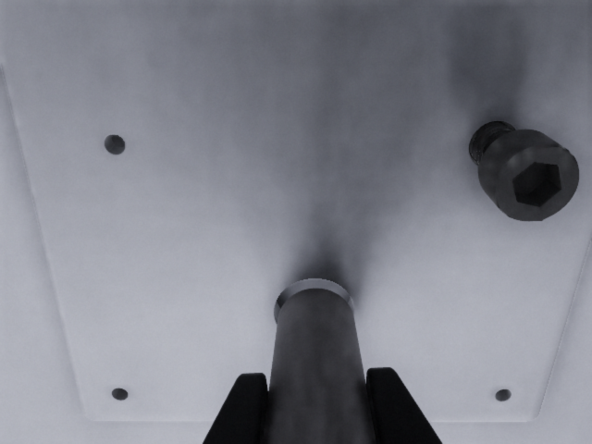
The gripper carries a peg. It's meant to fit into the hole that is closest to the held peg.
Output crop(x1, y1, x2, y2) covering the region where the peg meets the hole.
crop(150, 174, 420, 444)
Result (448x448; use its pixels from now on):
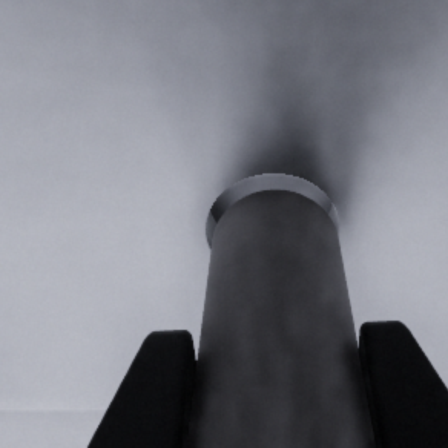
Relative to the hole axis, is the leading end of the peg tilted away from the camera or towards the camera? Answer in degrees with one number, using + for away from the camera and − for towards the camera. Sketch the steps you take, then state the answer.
If it were straight, the peg would be seen about 37° from end-on
It's seen about 28° from end-on
Its rear end leans 37 - 28 = 9° towards the camera, so its leading end points away from the camera
Final answer: 9
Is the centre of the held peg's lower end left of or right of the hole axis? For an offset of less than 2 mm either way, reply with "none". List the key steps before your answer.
Leading end at (275, 246), hole at (272, 230)
Gap along the axis ≈ 3.3 mm
Pushed straight in, it lands at (274, 230)
Its miss has a component of 1.7 px right
Scale that way ≈ 7.69 px/mm
Offset = 1.7 / 7.69 = 0.2 mm
Final answer: none
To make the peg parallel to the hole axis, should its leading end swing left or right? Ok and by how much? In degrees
1 degree left
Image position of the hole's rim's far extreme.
(276, 283)
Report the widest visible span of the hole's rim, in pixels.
132
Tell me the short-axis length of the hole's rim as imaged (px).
108
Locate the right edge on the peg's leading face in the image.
(339, 243)
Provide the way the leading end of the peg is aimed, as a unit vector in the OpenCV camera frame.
[0.03, -0.28, 0.96]
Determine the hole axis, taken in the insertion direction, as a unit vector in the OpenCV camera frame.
[-0.01, -0.44, 0.90]
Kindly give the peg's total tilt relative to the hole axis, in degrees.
10
